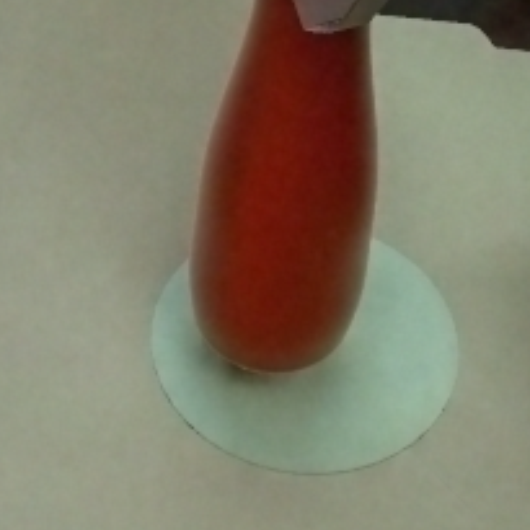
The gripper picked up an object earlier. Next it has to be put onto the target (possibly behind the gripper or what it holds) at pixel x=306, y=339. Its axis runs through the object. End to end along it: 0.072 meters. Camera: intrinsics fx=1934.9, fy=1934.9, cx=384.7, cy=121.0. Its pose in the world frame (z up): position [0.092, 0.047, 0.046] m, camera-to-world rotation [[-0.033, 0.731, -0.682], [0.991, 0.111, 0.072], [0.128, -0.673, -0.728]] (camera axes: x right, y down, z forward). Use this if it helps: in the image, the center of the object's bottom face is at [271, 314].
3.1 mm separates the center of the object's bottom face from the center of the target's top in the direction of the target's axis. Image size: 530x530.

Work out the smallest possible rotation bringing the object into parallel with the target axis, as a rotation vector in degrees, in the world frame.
[0, 2, 0]
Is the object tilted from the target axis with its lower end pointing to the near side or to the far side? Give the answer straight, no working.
near side
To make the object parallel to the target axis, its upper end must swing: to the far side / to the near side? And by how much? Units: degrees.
2° to the near side
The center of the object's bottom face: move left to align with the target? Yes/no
no
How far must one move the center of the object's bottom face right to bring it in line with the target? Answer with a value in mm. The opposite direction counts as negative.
4
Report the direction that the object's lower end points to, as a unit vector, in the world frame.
[0.03, 0.00, -1.00]
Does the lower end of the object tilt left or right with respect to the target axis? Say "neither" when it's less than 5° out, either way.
neither
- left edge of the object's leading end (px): [192, 302]
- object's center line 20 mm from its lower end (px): [287, 191]
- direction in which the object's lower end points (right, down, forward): [-0.13, 0.70, 0.71]
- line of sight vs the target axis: 37°
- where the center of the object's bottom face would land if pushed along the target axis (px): [268, 331]
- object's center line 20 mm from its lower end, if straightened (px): [288, 195]
